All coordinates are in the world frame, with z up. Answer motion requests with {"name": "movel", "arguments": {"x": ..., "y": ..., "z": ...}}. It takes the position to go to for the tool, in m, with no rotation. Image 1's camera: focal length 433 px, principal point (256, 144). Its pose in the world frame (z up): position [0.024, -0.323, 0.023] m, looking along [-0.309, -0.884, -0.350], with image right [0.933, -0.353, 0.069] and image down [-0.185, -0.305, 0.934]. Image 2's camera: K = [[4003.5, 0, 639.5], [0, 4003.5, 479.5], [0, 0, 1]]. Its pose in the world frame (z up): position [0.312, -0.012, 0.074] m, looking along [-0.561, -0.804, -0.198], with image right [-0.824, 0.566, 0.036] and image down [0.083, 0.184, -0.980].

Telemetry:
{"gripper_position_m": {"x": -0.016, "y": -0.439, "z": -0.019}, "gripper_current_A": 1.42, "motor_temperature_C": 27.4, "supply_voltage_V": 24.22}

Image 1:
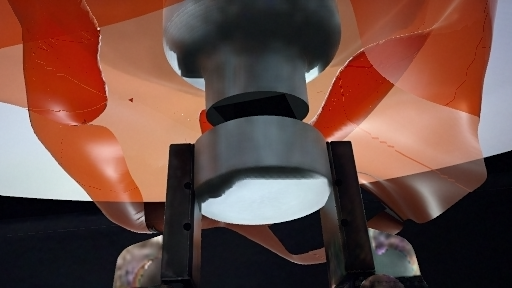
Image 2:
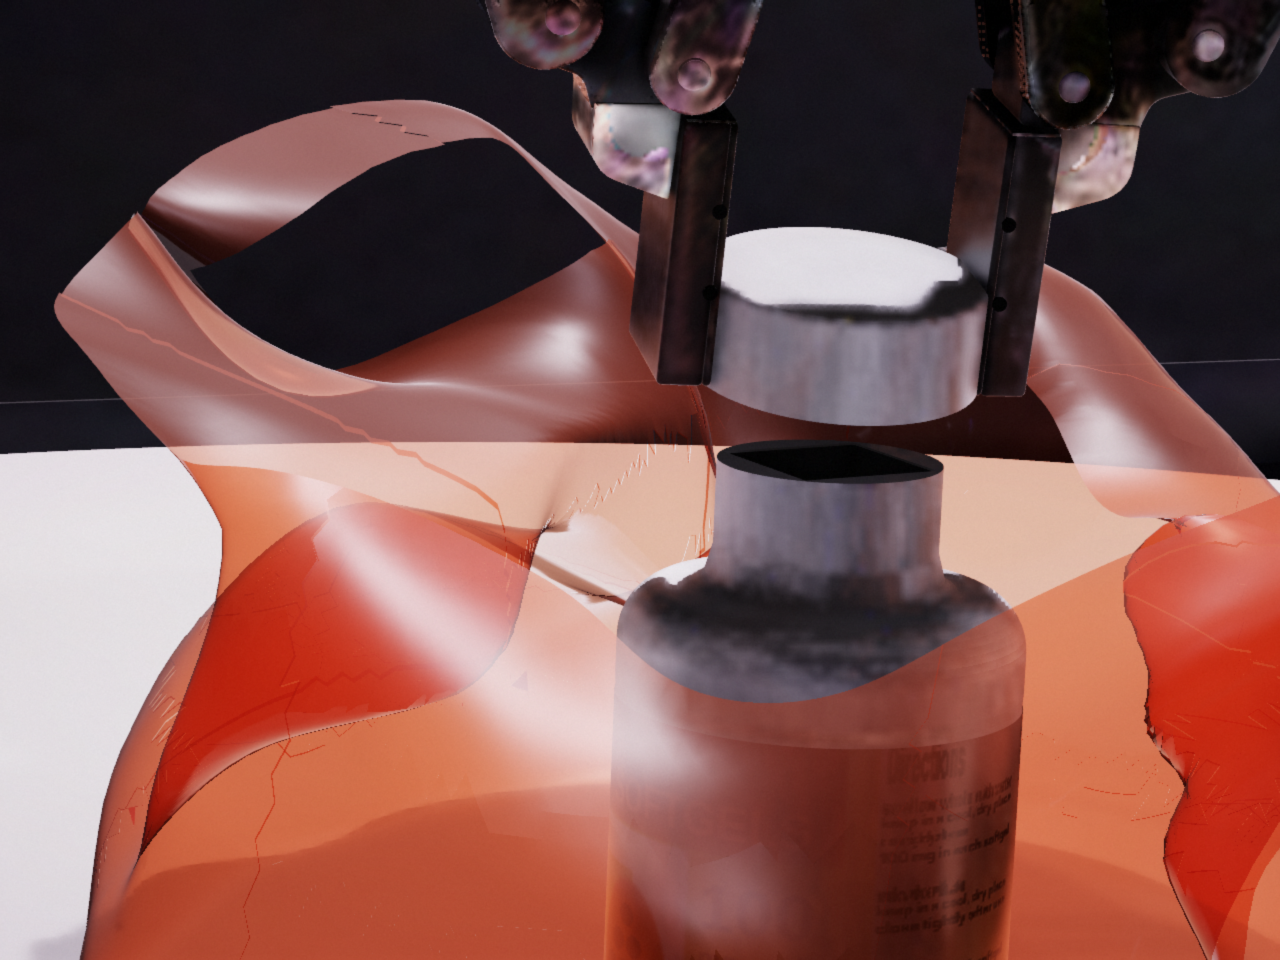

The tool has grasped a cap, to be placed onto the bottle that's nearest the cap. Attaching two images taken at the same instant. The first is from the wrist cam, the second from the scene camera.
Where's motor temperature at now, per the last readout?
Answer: 27.4 C

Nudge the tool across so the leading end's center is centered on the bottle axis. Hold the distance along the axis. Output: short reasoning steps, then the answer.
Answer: Now at {"x": -0.016, "y": -0.439, "z": -0.019}
Move by {"x": 0.001, "y": 0.001, "z": 0.000}
x: -0.016 + 0.001 = -0.015
y: -0.439 + 0.001 = -0.438
z: -0.019 + 0.000 = -0.019
Answer: {"name": "movel", "arguments": {"x": -0.015, "y": -0.438, "z": -0.019}}
